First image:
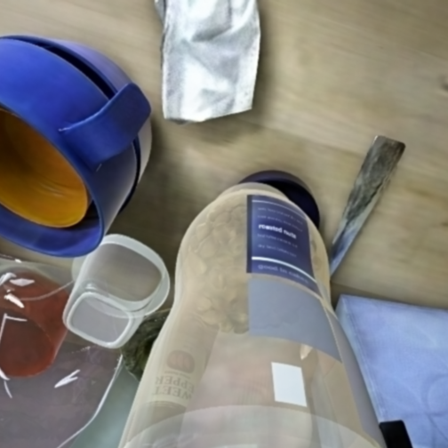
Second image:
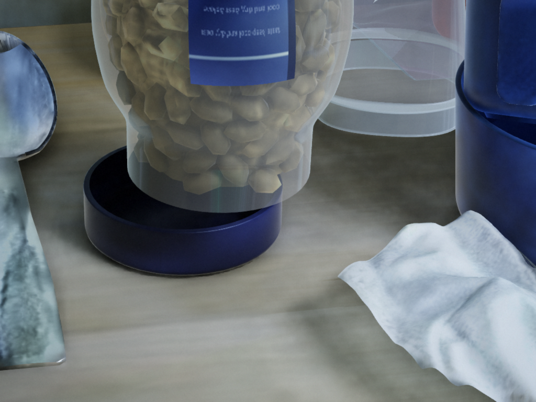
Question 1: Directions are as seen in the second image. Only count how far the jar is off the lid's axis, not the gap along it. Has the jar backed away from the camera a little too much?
Yes
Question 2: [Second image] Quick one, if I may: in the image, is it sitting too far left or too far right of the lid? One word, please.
right
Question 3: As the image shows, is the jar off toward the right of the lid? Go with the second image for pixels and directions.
Yes
